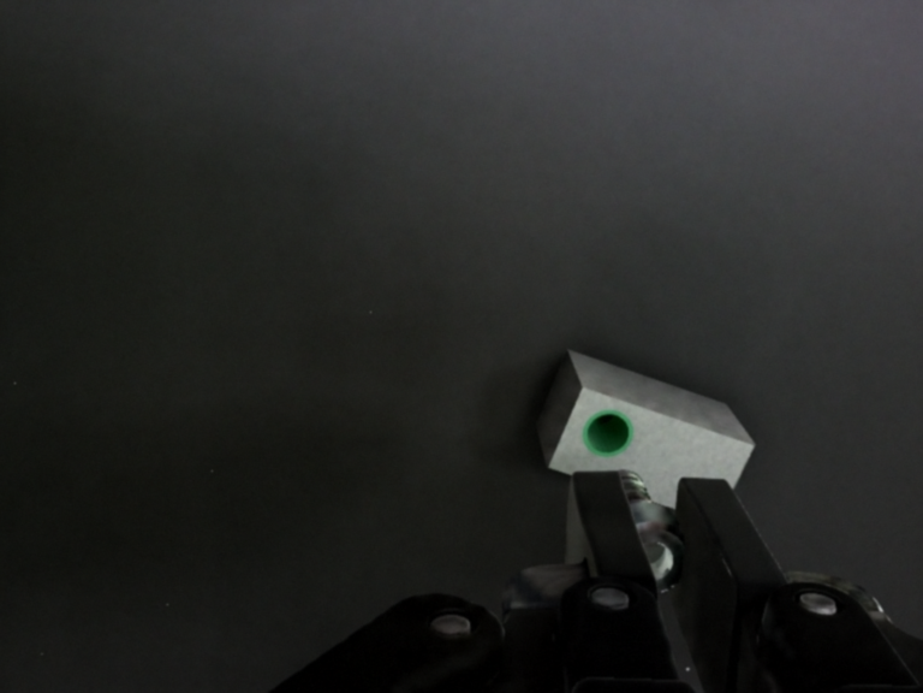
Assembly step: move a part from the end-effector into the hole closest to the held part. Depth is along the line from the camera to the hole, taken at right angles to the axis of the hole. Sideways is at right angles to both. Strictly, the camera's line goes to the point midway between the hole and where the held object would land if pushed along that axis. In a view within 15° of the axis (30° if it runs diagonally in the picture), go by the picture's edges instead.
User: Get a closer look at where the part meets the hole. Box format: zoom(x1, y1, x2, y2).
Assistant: zoom(420, 350, 660, 590)
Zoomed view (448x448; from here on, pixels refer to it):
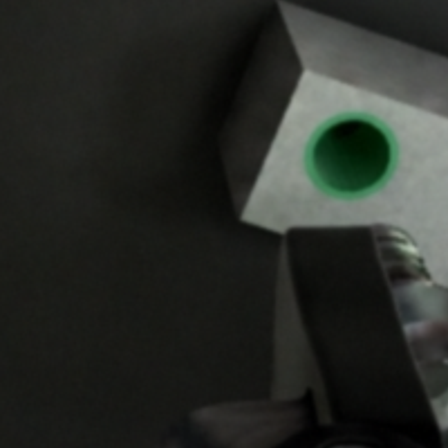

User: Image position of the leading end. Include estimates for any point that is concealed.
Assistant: (377, 262)

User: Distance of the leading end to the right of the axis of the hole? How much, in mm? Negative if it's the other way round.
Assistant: -2

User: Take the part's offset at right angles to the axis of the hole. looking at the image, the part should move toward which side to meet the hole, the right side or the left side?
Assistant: the right side

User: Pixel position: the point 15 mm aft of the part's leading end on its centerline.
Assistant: (409, 340)

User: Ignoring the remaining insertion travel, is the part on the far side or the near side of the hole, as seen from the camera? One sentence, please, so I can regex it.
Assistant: It is on the near side.

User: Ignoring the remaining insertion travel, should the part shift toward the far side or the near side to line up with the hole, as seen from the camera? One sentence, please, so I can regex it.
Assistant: It should shift toward the far side.

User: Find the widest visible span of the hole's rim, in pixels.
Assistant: 79

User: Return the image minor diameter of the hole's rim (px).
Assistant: 71

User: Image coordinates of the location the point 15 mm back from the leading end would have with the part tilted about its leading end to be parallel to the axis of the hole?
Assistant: (408, 340)

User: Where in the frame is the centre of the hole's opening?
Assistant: (351, 156)

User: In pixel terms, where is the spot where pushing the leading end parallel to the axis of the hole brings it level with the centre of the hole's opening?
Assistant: (326, 132)

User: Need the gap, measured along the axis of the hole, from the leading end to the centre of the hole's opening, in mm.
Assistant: 31

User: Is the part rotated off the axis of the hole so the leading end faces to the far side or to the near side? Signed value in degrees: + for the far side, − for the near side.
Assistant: 0

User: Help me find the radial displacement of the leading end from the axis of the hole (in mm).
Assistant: 4
